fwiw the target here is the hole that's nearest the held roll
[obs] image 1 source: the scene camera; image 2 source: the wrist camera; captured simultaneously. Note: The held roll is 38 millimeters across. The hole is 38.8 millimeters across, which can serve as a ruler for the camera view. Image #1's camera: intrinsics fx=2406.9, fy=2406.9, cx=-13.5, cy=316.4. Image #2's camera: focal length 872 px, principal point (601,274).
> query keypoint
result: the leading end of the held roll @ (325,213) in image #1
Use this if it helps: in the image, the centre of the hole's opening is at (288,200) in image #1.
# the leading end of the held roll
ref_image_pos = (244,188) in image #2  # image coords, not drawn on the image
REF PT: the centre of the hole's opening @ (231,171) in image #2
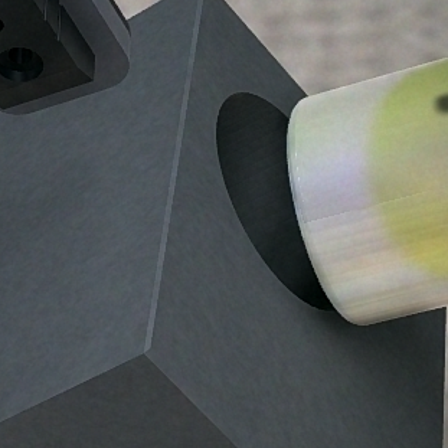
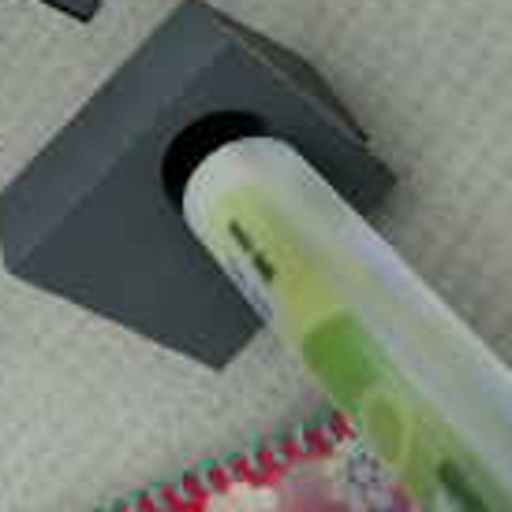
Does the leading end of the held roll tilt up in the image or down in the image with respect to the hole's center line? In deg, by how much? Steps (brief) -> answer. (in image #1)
Leading end at (325,213)
10 mm back along its center line: (384,198)
If it were straight, that would be at (377,188)
The difference has a component of 12.4 px down in the image
At about 6.27 px/mm, that's 12.4 / 6.27 = 2.0 mm
Its rear end leans asin(2.0 / 10) = 12° that way, so its leading end points up in the image
Answer: up, 12°

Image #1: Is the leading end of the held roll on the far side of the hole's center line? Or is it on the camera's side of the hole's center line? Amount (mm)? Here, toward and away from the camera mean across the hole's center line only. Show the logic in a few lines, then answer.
Image #1: leading end at (325,213), hole at (288,200)
Image #2: leading end at (244,188), hole at (231,171)
Let g be the gap along the axis, d the offset away from image #1's camera, and s the offset downward in image #1
s ≈ 4.7 mm
In image #1 it looks 4.4 mm out along the axis: 0.91 g + 0.41 d = 4.4
In image #2 it looks 0.1 mm across the axis (right is positive): 0.97 d - 0.26 s = 0.1
Solving: g = 4.2 mm, d = 1.4 mm
Answer: far side, 1.4 mm

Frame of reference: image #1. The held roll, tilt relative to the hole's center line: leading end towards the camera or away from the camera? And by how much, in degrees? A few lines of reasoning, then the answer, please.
Leading end at (325,213)
10 mm back along its center line: (384,198)
If it were straight, that would be at (377,188)
The difference has a component of 3.3 px away from the camera
At about 2.43 px/mm, that's 3.3 / 2.43 = 1.4 mm
Its rear end leans asin(1.4 / 10) = 8° that way, so its leading end points towards the camera
Answer: towards, 8°
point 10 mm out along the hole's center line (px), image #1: (339,174)
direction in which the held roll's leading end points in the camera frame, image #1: [-0.89, 0.23, 0.40]
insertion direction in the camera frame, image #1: [-0.75, 0.39, 0.53]
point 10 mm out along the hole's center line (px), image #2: (241,185)
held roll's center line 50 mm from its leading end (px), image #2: (330,285)
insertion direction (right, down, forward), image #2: [-0.57, -0.49, 0.66]
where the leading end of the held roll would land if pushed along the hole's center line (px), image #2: (240,182)
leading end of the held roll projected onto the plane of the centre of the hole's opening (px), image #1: (303,224)

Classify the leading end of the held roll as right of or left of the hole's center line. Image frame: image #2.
right

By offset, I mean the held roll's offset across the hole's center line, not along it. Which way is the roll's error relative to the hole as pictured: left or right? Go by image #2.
Right
